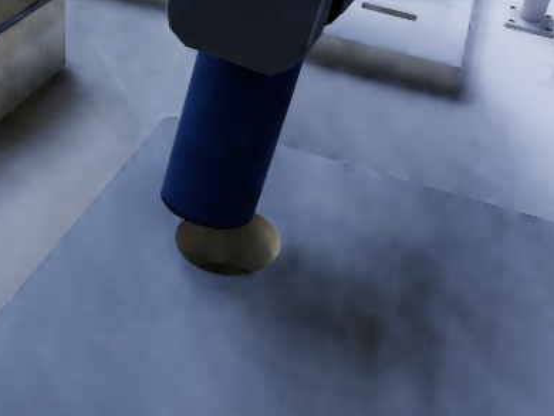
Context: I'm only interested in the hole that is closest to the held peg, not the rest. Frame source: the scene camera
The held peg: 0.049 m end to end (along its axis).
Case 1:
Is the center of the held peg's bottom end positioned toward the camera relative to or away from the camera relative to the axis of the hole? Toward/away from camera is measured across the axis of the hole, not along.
away
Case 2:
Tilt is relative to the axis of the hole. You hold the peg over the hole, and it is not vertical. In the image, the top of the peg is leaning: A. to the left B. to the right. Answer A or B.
B
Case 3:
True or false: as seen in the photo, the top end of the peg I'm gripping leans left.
False
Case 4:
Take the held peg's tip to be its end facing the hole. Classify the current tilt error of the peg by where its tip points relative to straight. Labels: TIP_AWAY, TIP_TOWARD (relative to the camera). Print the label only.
TIP_TOWARD
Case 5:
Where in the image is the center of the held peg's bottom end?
(207, 204)
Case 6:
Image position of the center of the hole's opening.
(228, 238)
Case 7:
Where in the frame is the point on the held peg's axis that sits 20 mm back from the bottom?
(239, 95)
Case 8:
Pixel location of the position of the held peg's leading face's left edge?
(160, 193)
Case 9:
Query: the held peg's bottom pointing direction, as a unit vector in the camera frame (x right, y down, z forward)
[-0.30, 0.88, 0.37]
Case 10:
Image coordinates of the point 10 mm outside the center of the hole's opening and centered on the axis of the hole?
(234, 191)
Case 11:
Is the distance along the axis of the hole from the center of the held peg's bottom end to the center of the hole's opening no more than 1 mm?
no
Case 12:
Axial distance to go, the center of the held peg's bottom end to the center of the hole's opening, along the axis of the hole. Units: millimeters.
5.5 mm
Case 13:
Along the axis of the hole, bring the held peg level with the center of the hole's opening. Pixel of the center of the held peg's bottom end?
(204, 230)
